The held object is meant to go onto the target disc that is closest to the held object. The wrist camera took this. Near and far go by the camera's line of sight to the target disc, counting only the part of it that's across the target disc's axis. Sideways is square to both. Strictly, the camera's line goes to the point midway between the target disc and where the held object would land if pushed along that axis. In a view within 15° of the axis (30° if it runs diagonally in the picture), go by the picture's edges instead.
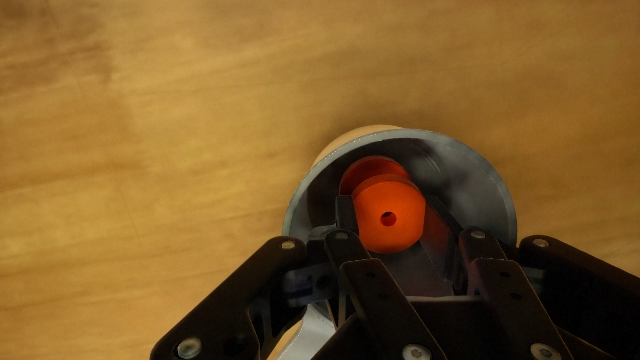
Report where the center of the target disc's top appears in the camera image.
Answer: (377, 196)
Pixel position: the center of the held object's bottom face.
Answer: (384, 209)
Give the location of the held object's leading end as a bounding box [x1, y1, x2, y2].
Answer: [346, 173, 423, 243]
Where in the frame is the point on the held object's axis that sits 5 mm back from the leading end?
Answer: (386, 214)
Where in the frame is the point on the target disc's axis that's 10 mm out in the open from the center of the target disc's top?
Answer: (380, 203)
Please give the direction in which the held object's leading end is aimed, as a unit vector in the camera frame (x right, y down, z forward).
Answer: [0.00, -0.35, 0.94]
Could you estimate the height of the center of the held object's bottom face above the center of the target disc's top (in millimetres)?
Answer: 5.5
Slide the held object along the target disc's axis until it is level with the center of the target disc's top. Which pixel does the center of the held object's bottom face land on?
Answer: (383, 205)
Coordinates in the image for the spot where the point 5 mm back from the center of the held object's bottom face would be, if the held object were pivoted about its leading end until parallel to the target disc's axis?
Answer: (386, 213)
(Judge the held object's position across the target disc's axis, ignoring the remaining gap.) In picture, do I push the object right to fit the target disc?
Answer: No
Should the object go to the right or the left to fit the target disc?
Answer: It should go to the left.
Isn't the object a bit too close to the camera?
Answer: No
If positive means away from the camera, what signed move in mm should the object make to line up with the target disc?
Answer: -5.7 mm
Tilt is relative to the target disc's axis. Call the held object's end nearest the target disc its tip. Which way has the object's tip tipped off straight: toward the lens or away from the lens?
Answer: Toward the lens, by 4°.
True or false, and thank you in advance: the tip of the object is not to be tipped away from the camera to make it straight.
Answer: False
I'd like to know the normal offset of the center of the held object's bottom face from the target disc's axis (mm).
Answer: 5.7
